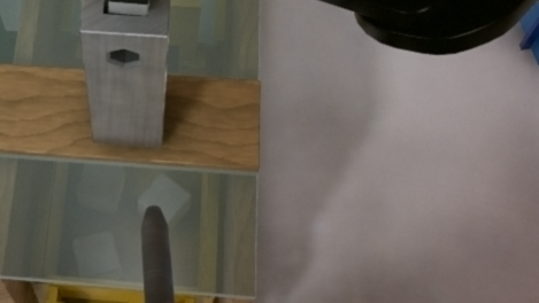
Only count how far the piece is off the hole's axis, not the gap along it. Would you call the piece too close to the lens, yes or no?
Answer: Yes
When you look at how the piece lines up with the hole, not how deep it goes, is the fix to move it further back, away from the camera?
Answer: Yes
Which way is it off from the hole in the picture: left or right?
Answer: Right
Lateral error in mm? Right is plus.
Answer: 9.1 mm
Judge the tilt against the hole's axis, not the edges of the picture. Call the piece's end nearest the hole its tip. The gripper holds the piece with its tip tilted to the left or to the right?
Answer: The tip is tilted to the left.
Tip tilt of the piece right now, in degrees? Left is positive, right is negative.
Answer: +6°
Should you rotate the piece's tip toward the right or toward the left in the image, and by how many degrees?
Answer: Toward the right, 6°
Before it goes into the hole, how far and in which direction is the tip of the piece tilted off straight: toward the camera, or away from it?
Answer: 18° away from the camera
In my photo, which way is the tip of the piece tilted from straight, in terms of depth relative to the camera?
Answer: Away from the camera
